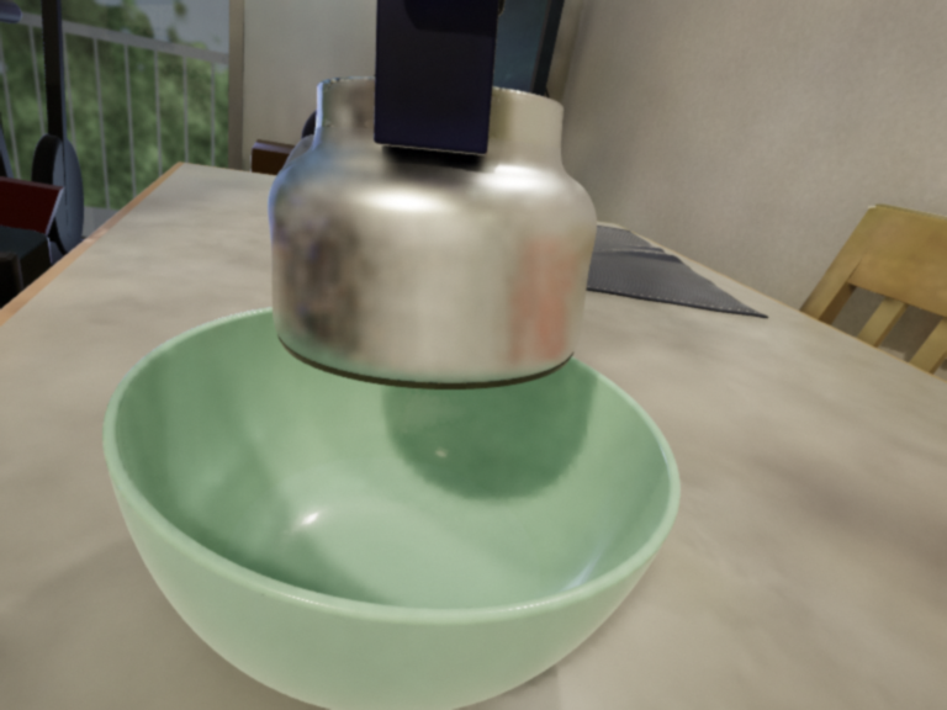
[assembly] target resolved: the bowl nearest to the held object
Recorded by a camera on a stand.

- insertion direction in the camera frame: [-0.18, 0.90, 0.40]
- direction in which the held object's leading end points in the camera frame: [-0.08, 0.94, 0.32]

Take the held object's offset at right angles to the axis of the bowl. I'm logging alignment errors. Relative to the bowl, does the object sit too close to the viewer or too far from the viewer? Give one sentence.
It sits too far from the viewer.

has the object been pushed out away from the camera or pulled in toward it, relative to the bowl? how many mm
pushed out away from the camera, 1.7 mm
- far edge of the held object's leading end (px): (435, 302)
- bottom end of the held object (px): (429, 335)
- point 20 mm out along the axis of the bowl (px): (426, 333)

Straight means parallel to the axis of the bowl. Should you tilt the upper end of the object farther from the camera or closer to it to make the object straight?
closer

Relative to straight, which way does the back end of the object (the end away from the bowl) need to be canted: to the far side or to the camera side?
Camera side
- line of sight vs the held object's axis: 73°
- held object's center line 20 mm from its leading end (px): (433, 263)
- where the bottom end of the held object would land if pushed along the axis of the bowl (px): (419, 394)
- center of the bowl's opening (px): (415, 396)
